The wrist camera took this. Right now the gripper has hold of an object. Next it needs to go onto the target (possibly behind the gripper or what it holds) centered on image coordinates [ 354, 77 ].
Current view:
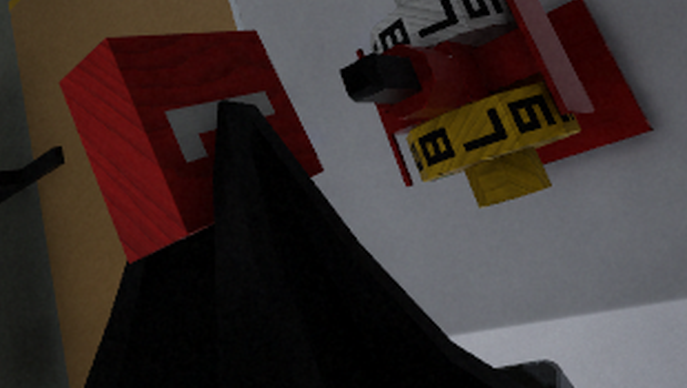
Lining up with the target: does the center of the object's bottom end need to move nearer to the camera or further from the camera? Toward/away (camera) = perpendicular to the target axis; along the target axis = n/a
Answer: Nearer

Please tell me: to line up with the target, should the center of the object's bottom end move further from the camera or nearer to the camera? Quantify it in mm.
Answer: Nearer, 4.7 mm

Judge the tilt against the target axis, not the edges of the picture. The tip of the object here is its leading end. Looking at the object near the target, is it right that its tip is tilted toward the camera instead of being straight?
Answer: No

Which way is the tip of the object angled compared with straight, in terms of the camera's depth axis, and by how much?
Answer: Away from the camera, 5.9°

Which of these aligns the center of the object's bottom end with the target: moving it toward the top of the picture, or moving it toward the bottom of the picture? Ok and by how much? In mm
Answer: Up, 10.9 mm

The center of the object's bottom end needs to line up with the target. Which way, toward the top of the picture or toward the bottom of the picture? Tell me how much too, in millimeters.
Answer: Up, 10.9 mm

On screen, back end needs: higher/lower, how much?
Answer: Higher, 7.8°

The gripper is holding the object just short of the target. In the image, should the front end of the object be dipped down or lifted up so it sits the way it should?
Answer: down

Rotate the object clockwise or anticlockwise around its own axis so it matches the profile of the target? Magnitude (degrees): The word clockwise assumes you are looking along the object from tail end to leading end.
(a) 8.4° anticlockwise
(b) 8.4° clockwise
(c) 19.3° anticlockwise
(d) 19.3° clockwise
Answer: b

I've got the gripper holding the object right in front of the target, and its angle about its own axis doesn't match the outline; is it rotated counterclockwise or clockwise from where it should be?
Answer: It's rotated 8.4° counterclockwise from where it should be.

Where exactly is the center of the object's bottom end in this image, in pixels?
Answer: (263, 113)

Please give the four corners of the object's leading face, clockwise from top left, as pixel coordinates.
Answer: (209, 63), (256, 29), (325, 170), (271, 197)

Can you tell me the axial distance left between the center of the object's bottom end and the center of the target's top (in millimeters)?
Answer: 35.8 mm

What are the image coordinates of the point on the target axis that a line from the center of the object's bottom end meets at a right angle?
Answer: (278, 71)

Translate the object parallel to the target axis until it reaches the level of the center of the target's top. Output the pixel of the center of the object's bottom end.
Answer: (341, 112)

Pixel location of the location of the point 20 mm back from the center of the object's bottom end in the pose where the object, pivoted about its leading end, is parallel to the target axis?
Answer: (206, 114)
